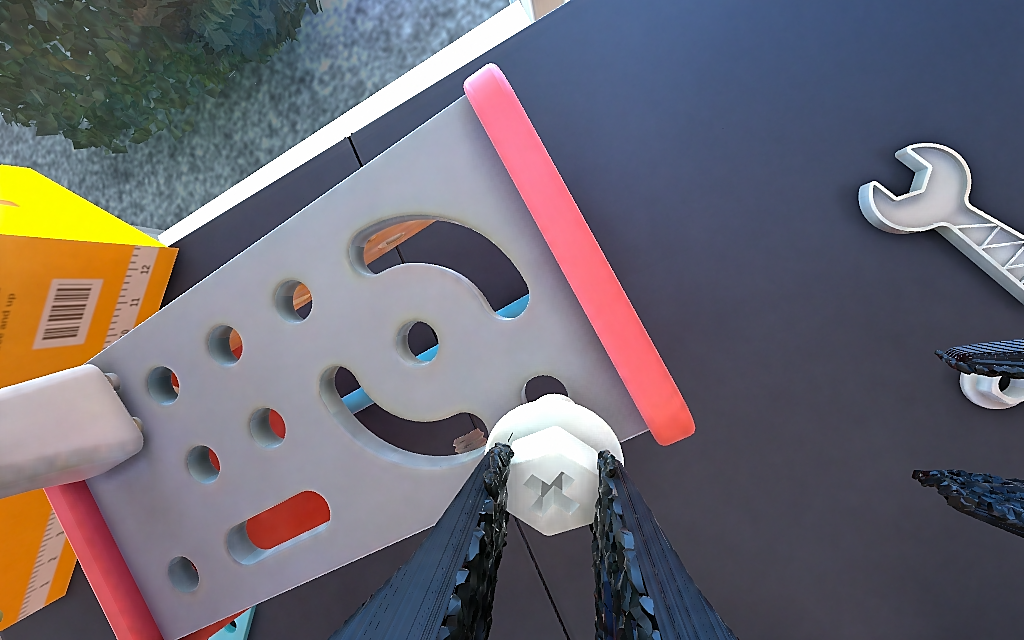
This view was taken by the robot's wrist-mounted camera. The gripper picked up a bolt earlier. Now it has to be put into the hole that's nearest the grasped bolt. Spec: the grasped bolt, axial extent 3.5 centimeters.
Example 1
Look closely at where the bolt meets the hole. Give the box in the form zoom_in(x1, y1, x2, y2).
zoom_in(440, 330, 640, 530)
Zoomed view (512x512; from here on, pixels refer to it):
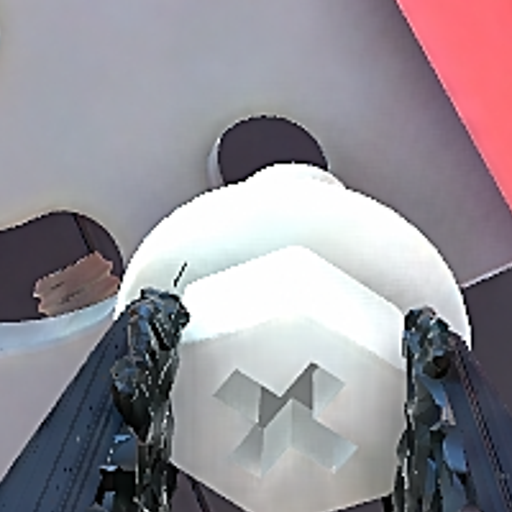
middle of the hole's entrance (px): x=267, y=177
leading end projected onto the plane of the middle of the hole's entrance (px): x=299, y=198

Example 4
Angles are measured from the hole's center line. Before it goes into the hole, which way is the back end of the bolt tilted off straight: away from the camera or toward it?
The back end is tilted 11° away from the camera.

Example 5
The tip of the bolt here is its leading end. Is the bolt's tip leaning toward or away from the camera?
It's leaning toward the camera.

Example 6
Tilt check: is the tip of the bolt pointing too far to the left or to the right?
left

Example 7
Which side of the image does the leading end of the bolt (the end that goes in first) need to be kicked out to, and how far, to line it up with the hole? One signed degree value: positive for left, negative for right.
-7°
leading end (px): x=296, y=209
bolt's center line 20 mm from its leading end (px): x=293, y=310

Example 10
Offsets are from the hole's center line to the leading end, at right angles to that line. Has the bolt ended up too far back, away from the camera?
Yes

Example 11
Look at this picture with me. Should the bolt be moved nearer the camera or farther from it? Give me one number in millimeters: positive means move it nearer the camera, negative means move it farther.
+1.2 mm
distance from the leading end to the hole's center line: 4.8 mm
